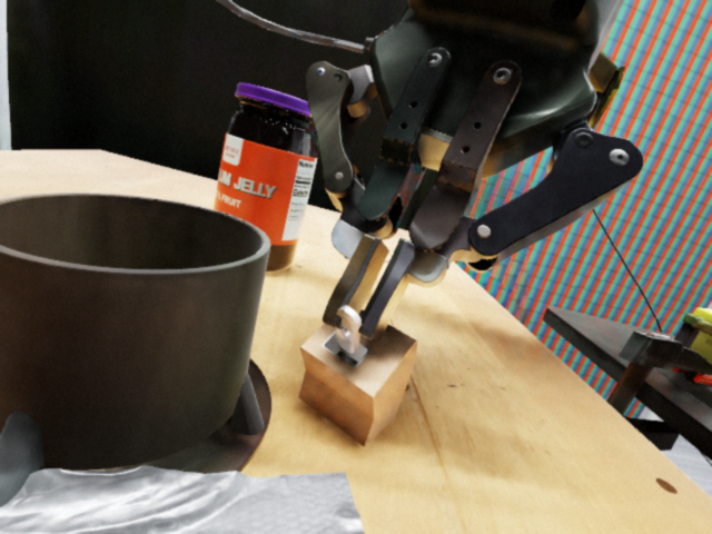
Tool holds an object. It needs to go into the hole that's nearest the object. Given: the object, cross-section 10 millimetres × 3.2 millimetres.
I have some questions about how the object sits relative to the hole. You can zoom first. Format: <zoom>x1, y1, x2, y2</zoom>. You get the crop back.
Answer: <zoom>290, 280, 410, 400</zoom>
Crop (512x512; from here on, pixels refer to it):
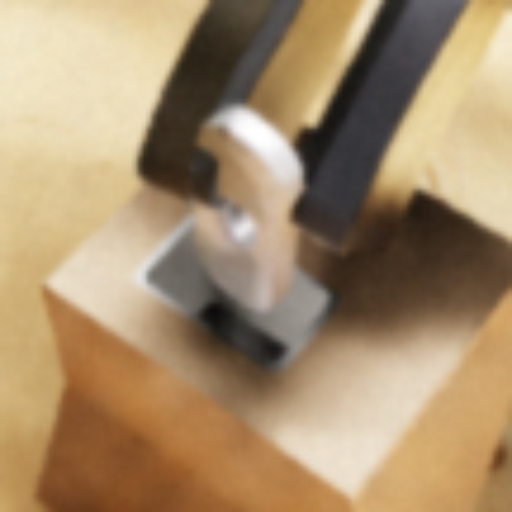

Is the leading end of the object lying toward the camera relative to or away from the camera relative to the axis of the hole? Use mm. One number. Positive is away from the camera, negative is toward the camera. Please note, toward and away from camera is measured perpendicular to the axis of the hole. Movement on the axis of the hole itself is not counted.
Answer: -0.2

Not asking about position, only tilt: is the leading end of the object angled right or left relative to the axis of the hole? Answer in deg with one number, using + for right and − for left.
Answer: -6

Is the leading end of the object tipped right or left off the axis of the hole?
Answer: Left

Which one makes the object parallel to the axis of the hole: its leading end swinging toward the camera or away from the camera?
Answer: Toward

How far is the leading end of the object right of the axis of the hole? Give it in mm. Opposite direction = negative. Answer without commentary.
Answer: 0.4
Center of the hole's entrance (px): (236, 287)
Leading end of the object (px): (240, 285)
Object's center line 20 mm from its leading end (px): (250, 158)
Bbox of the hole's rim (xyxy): [139, 214, 334, 367]
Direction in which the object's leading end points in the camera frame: [-0.06, 0.69, 0.72]
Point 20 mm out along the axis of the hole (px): (221, 151)

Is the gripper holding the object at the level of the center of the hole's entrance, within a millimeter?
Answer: Yes
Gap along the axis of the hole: 0.5 mm
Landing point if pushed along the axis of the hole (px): (240, 288)
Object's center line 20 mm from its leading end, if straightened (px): (226, 149)
